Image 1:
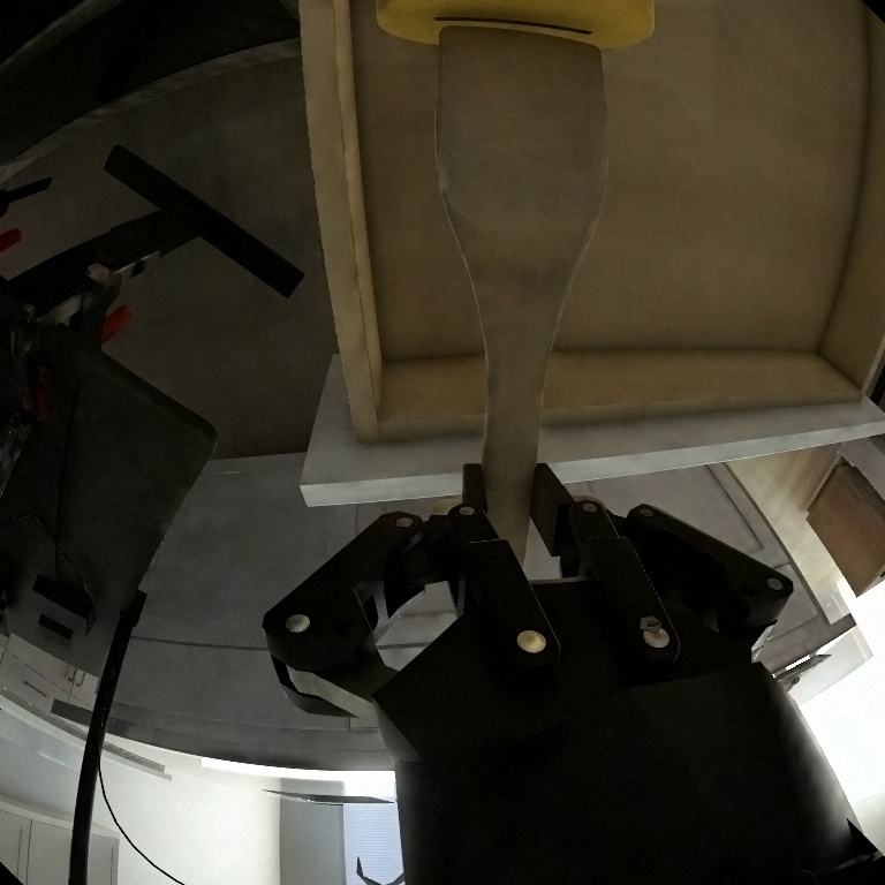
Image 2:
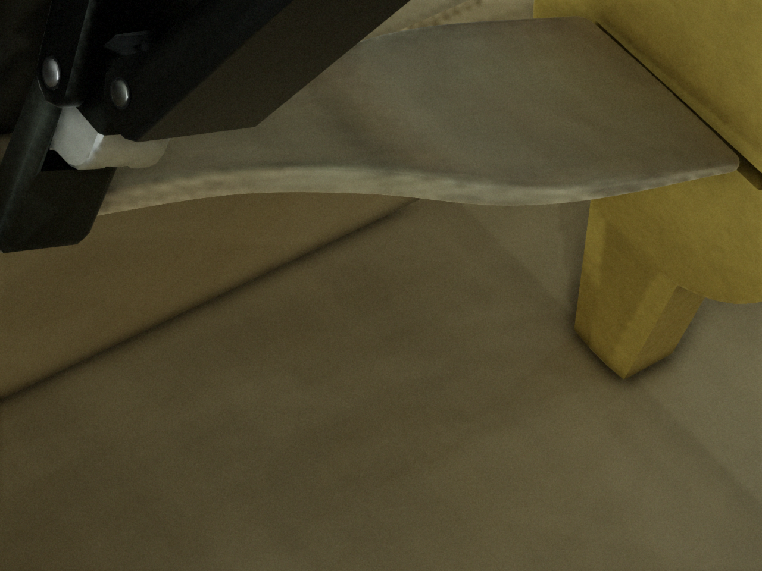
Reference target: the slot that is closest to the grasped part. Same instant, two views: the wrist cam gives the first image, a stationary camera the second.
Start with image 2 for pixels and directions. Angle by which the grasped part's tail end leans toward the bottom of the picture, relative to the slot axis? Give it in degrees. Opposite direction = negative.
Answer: -12
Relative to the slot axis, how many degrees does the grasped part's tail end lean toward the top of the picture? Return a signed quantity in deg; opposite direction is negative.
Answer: +12
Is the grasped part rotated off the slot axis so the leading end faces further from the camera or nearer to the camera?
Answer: further
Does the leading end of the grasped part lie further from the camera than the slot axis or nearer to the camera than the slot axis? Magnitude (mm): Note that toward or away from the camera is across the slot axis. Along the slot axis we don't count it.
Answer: nearer, 6.7 mm
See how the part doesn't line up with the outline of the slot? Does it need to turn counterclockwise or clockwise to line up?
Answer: clockwise
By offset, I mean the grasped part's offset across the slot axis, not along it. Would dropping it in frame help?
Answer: Yes
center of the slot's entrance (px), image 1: [515, 22]
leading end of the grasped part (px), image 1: [522, 31]
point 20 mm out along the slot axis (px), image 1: [517, 66]
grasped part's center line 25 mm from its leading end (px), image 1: [524, 84]
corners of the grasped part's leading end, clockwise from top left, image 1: [447, 23], [595, 42], [592, 45], [446, 27]
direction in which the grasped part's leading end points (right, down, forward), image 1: [0.01, -0.92, -0.40]
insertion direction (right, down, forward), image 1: [-0.03, -0.77, -0.63]
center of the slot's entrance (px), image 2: [675, 103]
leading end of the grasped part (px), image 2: [664, 90]
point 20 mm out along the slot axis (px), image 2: [612, 133]
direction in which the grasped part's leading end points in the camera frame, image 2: [0.76, -0.14, 0.64]
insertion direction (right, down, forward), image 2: [0.78, -0.38, 0.49]
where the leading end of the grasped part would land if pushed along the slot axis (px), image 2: [683, 80]
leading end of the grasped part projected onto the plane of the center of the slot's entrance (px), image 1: [522, 17]
